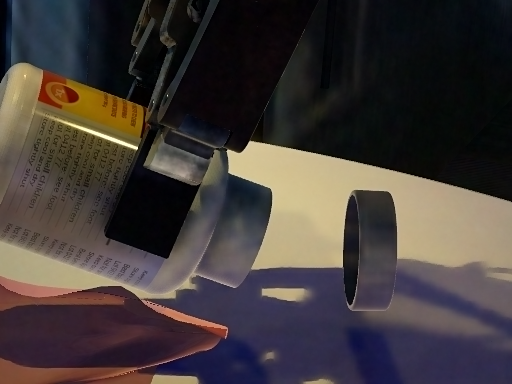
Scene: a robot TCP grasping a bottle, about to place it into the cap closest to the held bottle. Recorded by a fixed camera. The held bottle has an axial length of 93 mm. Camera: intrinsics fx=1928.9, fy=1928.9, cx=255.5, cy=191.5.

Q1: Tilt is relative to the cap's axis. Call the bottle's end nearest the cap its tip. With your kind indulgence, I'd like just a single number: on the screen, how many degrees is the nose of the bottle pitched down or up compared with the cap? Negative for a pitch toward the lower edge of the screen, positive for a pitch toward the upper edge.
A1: -18°
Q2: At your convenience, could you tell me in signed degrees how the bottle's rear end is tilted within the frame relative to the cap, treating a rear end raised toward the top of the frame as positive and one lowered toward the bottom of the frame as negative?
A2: +18°
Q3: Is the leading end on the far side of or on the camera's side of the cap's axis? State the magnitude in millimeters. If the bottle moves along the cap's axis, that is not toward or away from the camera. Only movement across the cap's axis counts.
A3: Hard to tell from this view: somewhere between 9.0 mm to the camera's side and 1.0 mm to the far side. I'd look again from closer, or from another side.
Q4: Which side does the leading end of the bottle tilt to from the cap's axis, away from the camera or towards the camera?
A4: Away
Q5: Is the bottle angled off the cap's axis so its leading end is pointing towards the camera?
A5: No
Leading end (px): (251, 237)
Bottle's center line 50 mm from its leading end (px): (108, 186)
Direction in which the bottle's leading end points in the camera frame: [0.92, 0.33, 0.22]
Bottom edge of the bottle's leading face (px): (234, 287)
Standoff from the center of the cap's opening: 33.6 mm
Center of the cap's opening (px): (351, 250)
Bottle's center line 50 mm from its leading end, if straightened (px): (98, 233)
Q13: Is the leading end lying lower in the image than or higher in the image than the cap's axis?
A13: Higher
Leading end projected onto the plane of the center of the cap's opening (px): (352, 240)
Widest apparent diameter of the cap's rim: 111 px
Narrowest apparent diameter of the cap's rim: 16 px
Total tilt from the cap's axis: 20°
